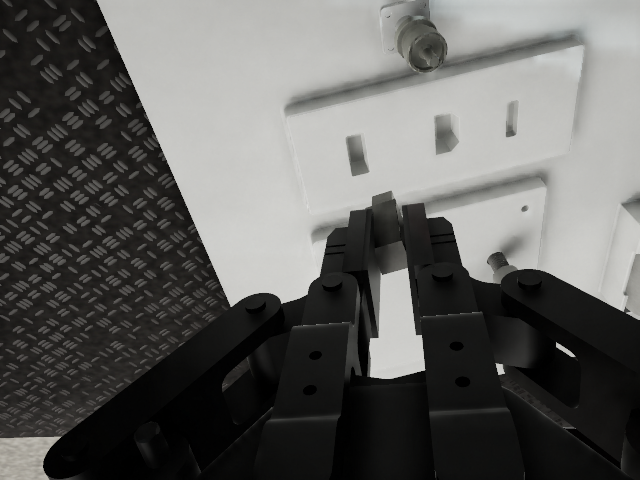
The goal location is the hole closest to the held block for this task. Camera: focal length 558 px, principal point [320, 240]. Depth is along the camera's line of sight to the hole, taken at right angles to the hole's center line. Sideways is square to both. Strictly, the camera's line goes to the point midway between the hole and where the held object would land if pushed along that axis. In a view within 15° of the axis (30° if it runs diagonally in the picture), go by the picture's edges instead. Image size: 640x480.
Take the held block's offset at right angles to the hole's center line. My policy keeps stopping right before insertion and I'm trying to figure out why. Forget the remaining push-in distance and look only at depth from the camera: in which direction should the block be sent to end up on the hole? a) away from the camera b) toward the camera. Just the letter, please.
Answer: a
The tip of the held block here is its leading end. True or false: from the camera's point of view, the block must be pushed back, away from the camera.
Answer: True
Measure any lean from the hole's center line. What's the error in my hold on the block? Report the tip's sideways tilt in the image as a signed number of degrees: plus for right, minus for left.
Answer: 10°
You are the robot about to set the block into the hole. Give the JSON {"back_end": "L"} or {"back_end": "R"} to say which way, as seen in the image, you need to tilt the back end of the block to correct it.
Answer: {"back_end": "R"}
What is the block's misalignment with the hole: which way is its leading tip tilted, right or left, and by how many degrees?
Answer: Right, 10 degrees
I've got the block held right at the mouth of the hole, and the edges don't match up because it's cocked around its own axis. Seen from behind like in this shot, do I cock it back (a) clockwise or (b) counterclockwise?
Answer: a
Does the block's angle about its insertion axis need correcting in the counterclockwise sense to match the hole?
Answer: No.
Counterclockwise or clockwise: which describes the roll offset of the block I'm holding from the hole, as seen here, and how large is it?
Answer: Counterclockwise, 12°.
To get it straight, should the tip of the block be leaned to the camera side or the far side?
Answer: Lean it 14° to the camera side.
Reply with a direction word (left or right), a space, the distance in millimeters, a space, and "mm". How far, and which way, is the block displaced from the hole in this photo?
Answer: right 2.9 mm
